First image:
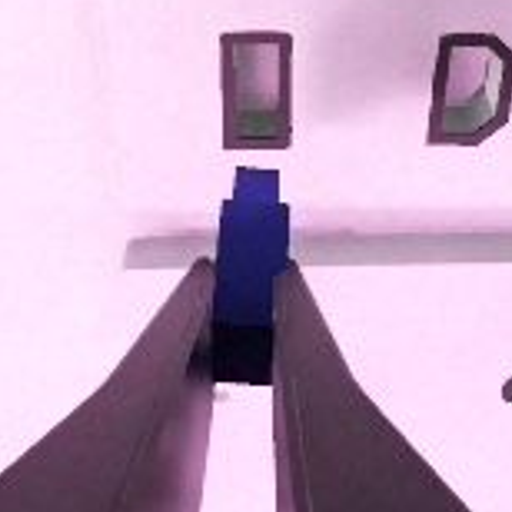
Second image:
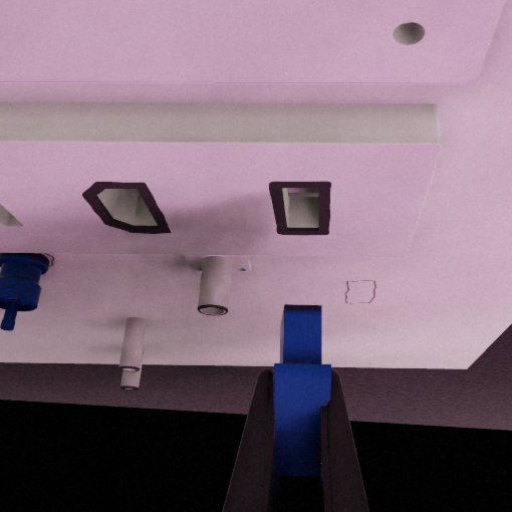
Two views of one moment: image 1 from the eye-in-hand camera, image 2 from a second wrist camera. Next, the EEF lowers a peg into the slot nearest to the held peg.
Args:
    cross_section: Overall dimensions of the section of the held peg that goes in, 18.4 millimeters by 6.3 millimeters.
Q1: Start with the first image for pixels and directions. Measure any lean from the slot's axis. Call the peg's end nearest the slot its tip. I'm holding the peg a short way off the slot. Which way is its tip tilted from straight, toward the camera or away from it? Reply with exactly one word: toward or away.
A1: away

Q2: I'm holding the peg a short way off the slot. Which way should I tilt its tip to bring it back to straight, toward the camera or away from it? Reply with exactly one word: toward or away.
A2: toward

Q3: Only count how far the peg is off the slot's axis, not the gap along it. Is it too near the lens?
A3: No

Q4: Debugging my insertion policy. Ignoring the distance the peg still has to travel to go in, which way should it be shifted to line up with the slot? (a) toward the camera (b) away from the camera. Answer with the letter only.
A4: a

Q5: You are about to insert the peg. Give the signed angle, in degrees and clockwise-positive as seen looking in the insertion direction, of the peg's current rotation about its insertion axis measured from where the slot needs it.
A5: +6°

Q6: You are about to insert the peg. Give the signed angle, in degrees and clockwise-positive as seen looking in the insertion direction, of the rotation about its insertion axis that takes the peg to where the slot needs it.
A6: -6°

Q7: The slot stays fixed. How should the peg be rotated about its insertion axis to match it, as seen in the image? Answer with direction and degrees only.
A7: counterclockwise 6 degrees

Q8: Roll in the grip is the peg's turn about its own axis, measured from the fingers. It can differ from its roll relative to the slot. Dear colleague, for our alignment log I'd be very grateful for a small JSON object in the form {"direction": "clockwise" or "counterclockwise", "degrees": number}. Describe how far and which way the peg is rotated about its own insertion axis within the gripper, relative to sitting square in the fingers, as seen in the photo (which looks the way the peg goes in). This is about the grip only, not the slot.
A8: {"direction": "clockwise", "degrees": 5}
